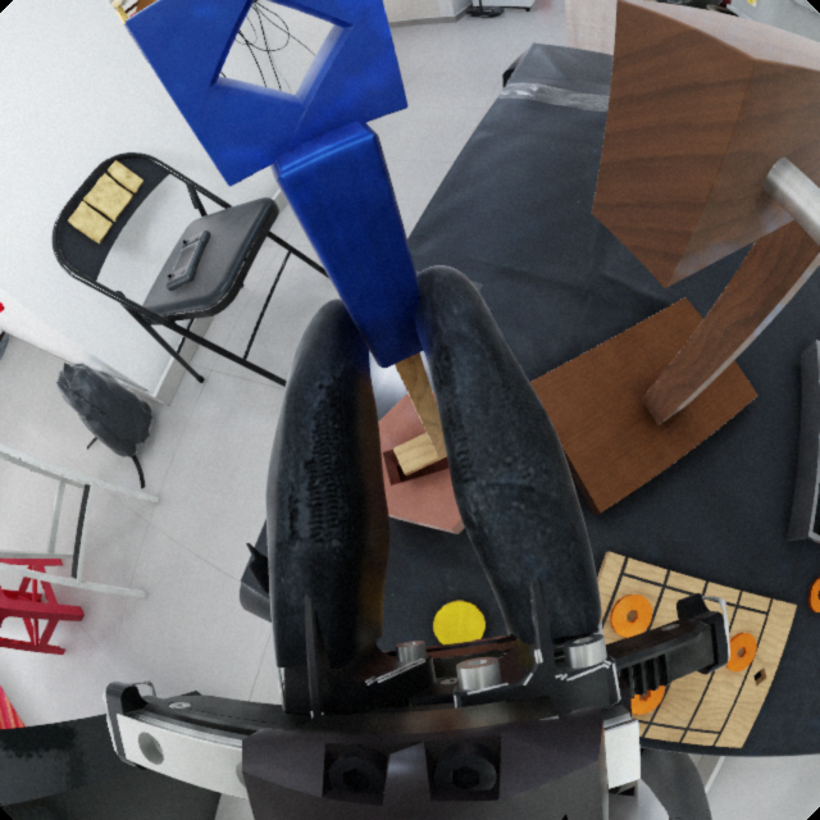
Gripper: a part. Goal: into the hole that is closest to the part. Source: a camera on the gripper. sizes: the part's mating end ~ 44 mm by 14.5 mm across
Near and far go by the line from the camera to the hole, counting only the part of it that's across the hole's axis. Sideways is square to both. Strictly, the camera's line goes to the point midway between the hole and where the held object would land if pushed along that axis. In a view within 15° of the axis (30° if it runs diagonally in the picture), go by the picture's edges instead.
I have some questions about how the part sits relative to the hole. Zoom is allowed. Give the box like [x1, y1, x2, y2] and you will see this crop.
[250, 170, 620, 540]
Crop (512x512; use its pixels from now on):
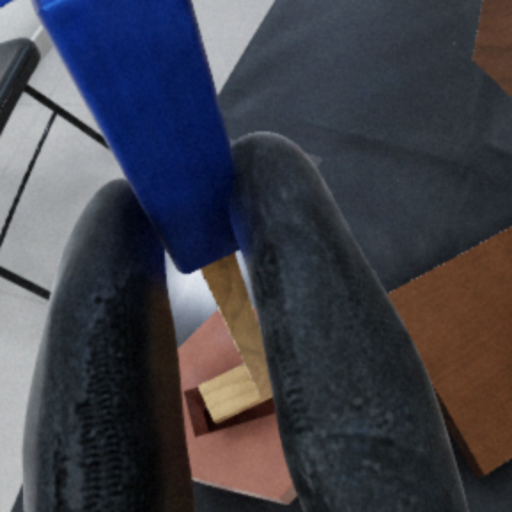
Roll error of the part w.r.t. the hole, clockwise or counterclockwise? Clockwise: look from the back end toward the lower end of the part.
counterclockwise
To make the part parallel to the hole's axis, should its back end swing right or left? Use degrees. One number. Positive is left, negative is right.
1
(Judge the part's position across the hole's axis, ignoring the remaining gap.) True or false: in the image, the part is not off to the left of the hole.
True
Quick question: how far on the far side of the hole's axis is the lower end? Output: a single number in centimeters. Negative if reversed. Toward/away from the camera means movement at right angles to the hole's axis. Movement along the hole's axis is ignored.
0.06
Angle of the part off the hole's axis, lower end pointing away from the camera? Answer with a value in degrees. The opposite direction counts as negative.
1
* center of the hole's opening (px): (249, 395)
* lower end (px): (262, 380)
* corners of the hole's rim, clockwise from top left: (183, 391), (303, 353), (318, 399), (194, 437)
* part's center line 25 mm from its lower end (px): (254, 360)
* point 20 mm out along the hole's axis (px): (241, 381)
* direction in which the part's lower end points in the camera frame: [0.17, 0.34, 0.92]
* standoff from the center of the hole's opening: 0.73 cm
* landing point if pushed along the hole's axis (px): (265, 385)
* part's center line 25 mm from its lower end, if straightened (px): (252, 359)
